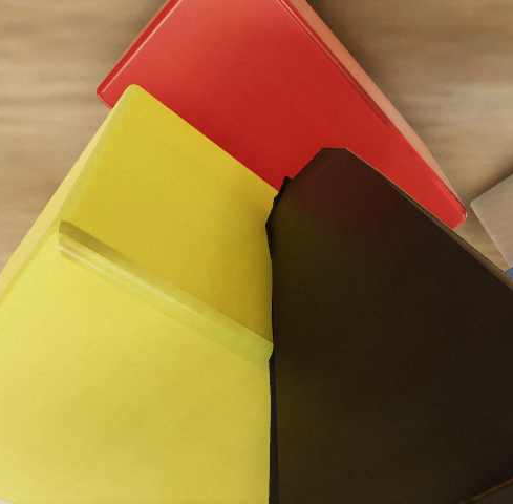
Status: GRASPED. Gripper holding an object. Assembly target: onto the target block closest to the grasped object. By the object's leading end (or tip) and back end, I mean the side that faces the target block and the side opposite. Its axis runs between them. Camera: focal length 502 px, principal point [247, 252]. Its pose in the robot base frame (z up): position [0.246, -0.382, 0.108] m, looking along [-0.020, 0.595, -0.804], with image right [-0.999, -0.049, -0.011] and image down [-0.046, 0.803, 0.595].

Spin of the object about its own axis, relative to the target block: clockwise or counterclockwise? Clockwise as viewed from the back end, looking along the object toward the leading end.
Counterclockwise
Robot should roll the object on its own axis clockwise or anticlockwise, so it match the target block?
clockwise
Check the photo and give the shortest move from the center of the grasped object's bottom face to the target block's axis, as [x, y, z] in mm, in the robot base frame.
[-5.2, -9.5, 0.0]
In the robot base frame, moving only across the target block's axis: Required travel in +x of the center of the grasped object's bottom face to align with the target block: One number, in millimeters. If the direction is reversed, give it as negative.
-5.2
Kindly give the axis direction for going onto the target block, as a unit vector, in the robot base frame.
[0.00, 0.00, -1.00]
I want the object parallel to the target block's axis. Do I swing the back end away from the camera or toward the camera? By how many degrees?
Away, 1°
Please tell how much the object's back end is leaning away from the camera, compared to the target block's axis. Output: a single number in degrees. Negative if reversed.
-1
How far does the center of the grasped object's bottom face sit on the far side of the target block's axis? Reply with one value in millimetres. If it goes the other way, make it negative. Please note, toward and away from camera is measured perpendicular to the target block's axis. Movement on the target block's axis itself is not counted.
8.6
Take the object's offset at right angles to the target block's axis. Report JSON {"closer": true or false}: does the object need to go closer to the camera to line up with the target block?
{"closer": true}
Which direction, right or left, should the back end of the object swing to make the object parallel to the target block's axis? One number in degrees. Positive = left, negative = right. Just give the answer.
2
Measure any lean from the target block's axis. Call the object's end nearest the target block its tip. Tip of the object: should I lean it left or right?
Right.
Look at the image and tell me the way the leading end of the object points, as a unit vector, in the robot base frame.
[0.02, 0.01, -1.00]
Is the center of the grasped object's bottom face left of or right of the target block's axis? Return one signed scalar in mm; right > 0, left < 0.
-6.6
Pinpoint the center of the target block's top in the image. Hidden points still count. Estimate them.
[296, 161]
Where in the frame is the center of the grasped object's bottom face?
[264, 303]
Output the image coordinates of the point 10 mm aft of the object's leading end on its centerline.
[267, 358]
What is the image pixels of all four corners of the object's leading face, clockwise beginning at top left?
[133, 77], [484, 341], [339, 435], [9, 259]
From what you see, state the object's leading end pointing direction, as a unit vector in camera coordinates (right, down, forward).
[-0.01, -0.58, 0.81]
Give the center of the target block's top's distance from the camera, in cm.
8.5 cm
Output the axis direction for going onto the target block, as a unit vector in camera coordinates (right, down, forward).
[0.01, -0.59, 0.80]
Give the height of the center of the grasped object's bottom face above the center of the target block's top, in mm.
24.7 mm
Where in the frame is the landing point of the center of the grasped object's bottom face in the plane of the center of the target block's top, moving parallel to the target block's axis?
[261, 209]
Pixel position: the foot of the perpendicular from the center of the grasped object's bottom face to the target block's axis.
[310, 249]
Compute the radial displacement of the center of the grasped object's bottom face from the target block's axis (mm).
10.8 mm
